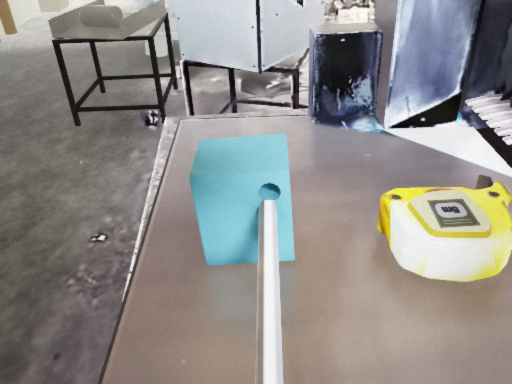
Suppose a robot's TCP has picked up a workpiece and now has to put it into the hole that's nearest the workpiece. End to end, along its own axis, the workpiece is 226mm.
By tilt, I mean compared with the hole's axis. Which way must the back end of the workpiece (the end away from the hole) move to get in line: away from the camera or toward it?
Away from the camera
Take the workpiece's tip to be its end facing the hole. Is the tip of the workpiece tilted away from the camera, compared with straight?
Yes
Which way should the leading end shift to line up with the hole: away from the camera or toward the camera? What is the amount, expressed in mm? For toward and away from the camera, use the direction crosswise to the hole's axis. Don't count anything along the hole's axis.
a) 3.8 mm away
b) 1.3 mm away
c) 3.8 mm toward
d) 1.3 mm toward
c
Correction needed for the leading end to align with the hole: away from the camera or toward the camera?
Toward
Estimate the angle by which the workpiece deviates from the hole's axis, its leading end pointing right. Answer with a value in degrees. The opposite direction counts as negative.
1
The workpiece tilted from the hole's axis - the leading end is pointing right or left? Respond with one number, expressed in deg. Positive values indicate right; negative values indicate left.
1
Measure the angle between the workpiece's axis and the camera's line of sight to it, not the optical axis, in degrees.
32
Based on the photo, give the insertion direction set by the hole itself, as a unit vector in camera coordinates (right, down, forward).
[0.02, -0.54, 0.84]
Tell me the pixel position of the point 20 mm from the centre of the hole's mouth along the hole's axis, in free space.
[269, 219]
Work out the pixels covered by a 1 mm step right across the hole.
2.2
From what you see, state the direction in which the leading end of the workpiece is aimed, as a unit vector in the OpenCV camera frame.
[0.03, -0.52, 0.86]
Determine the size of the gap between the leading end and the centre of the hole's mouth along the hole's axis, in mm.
0.8
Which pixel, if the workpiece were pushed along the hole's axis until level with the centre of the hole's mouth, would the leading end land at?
[267, 199]
